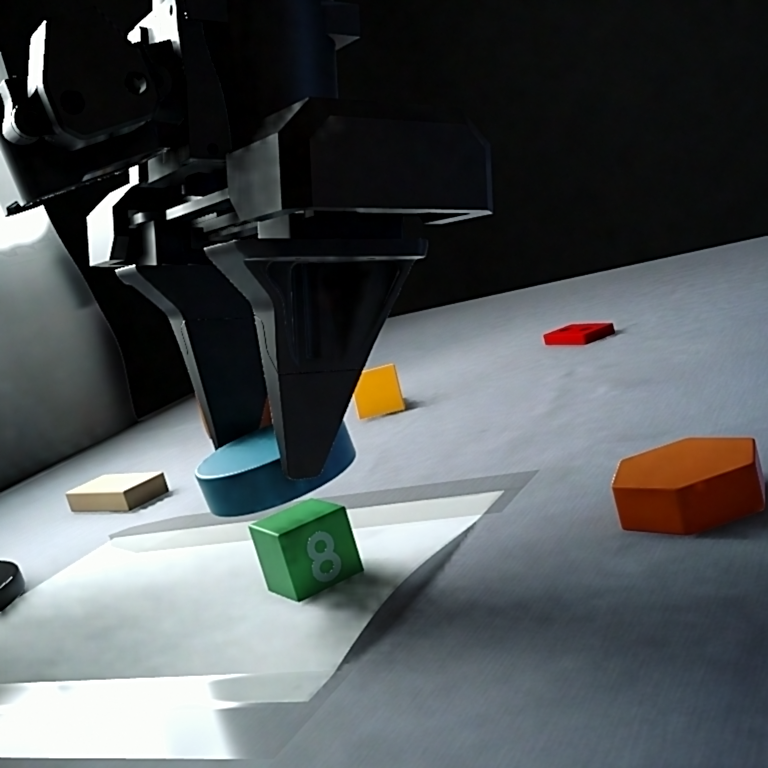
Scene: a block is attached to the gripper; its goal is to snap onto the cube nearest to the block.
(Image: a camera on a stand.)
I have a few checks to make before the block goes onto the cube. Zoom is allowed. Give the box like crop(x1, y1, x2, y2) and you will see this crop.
crop(160, 390, 390, 620)
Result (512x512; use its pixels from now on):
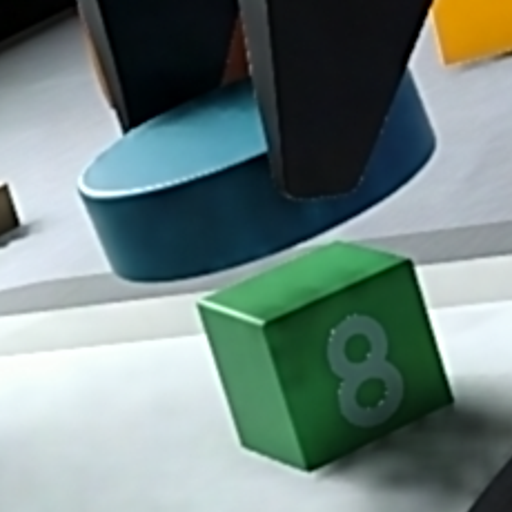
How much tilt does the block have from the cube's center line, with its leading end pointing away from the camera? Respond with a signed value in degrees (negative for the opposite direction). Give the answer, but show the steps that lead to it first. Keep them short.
Leading end at [275, 204]
10 mm back along its center line: [251, 143]
If it were straight, that would be at [256, 141]
The difference has a component of 0.4 px nearer to the camera
At about 1.41 px/mm, that's 0.4 / 1.41 = 0.3 mm
Its tail end leans asin(0.3 / 10) = 2° that way, so its leading end points further from the camera
Final answer: 2
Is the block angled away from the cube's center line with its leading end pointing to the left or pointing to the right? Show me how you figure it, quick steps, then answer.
Leading end at [275, 204]
10 mm back along its center line: [251, 143]
If it were straight, that would be at [256, 141]
The difference has a component of 5.4 px to the left
At about 6.83 px/mm, that's 5.4 / 6.83 = 0.8 mm
Its tail end leans asin(0.8 / 10) = 5° that way, so its leading end points to the right
Final answer: Right
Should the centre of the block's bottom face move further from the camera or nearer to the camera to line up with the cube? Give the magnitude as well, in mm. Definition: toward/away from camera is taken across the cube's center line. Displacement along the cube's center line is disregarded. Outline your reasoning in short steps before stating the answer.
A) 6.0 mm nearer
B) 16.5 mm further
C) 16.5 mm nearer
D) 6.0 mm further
Leading end at [275, 204], cube at [301, 278]
Gap along the axis ≈ 16.6 mm
Pushed straight on, it lands at [307, 307]
Its miss has a component of 29.6 px nearer to the camera
Scale that way ≈ 1.79 px/mm
Offset = 29.6 / 1.79 = 16.5 mm
Final answer: B
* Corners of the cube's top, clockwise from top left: [191, 300], [338, 236], [415, 256], [261, 325]
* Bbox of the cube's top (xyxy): [191, 236, 415, 325]
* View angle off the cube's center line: 75 deg
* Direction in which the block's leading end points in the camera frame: [0.34, 0.92, 0.21]
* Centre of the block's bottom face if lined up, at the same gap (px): [270, 179]
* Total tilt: 5 deg
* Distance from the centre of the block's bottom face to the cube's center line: 16.6 mm
